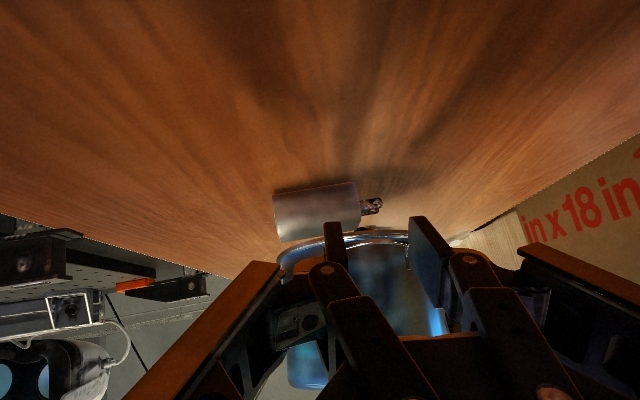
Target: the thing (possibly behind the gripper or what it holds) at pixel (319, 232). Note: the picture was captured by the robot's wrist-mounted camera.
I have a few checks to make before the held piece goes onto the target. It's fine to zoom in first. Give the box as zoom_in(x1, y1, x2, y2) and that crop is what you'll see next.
zoom_in(260, 110, 520, 370)
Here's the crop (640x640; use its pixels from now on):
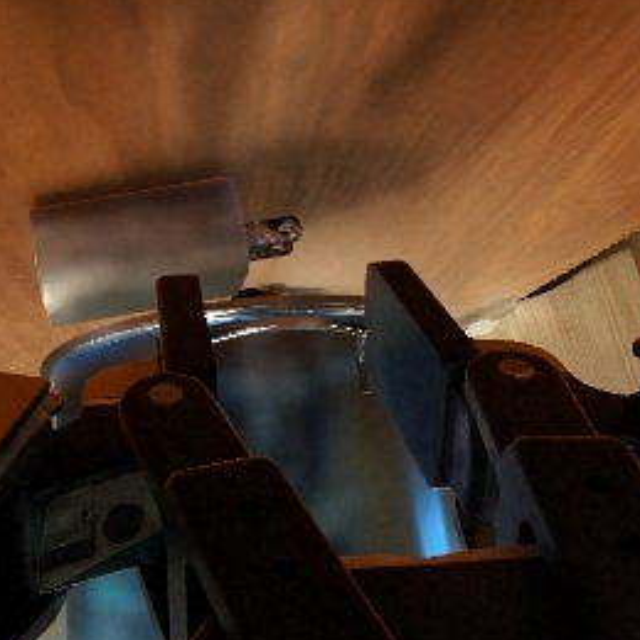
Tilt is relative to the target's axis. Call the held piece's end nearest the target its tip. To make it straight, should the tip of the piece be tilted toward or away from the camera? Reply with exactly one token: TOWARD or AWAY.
TOWARD
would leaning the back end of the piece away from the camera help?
yes
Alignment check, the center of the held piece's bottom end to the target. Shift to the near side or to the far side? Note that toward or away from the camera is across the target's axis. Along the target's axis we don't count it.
near side
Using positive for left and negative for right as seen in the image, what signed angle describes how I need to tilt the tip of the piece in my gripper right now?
5°
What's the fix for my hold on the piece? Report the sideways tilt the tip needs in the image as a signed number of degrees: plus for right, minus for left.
-5°
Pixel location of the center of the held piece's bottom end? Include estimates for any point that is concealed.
(240, 354)
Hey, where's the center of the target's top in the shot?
(146, 302)
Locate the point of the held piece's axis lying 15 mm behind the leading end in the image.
(248, 416)
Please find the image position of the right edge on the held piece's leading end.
(446, 333)
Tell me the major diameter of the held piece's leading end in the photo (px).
410
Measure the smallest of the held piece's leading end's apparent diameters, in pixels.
96
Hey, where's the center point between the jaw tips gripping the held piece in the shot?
(278, 315)
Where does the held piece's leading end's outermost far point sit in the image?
(240, 393)
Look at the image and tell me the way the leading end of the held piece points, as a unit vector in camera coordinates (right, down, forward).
[-0.08, -0.93, 0.37]
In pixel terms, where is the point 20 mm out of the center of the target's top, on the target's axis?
(162, 386)
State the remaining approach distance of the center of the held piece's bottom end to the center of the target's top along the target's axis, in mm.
14.9 mm
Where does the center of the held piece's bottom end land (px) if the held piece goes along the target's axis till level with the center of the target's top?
(228, 294)
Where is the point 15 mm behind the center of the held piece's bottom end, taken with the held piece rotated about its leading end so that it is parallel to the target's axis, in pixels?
(253, 416)
